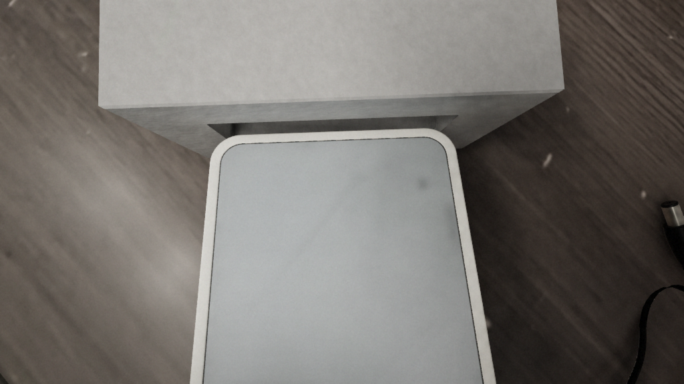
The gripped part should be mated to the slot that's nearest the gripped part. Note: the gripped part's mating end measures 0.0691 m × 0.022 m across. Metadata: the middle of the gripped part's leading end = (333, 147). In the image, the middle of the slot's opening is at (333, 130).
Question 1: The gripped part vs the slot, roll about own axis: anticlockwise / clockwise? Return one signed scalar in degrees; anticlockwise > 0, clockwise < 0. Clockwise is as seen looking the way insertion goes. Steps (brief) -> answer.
Across its leading end, its midline runs from (234, 151) to (431, 143)
Matched to the slot, that would run from (235, 151) to (431, 143)
So it's rolled about 0°
So: 0

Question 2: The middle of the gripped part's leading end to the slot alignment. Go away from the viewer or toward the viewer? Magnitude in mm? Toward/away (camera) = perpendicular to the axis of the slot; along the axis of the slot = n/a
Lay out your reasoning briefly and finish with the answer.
Leading end at (333, 147), slot at (333, 130)
Gap along the axis ≈ 5.5 mm
Pushed straight in, it lands at (333, 130)
Its miss has a component of 0.2 px away from the viewer
Scale that way ≈ 0.8 px/mm
Offset = 0.2 / 0.8 = 0.2 mm
So: Toward, 0.2 mm

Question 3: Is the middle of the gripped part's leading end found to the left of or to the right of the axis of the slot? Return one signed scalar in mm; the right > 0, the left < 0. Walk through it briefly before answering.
Leading end at (333, 147), slot at (333, 130)
Gap along the axis ≈ 5.5 mm
Pushed straight in, it lands at (333, 130)
Its miss has a component of 0.9 px to the left
Scale that way ≈ 3.16 px/mm
Offset = 0.9 / 3.16 = 0.3 mm
So: -0.3

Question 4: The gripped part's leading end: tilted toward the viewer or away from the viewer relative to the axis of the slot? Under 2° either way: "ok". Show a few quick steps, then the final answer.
If it were straight, the gripped part would be seen about 78° from end-on
It's seen about 63° from end-on
Its tail end leans 78 - 63 = 15° toward the viewer, so its leading end points away from the viewer
So: Away
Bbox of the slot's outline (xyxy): [206, 114, 459, 142]
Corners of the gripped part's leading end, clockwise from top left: (224, 134), (440, 126), (423, 158), (243, 165)
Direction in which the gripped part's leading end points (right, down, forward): [-0.04, -0.94, 0.34]
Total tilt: 15°
